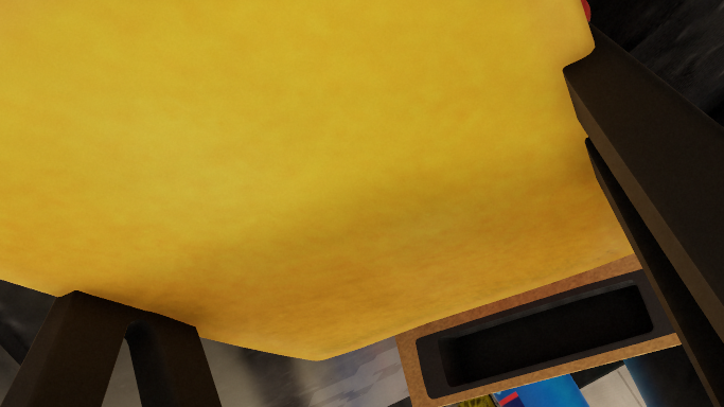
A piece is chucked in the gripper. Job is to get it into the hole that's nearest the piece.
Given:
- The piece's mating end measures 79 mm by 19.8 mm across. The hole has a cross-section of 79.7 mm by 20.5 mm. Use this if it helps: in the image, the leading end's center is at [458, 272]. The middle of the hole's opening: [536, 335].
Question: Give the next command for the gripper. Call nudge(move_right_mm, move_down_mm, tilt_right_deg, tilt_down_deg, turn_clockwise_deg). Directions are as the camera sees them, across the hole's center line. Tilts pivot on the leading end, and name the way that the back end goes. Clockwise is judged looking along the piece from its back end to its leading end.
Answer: nudge(-4.9, 12.8, 3, 9, 1)
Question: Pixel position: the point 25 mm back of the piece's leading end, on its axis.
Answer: [409, 237]
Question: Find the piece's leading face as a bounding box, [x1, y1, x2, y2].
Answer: [310, 167, 654, 363]
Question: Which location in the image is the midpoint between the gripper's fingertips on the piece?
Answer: [311, 146]
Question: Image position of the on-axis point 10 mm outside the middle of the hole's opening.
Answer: [530, 335]
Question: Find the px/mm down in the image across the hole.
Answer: 2.7
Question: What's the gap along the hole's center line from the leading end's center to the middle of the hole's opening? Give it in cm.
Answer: Unclear when looking along the axis: roughly 8.90 to 11.30 cm. A look from the side would settle it.
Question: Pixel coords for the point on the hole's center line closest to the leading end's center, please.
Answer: [438, 331]
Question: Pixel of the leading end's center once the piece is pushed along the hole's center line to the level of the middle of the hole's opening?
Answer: [547, 301]
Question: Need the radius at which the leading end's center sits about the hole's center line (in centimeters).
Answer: 1.37
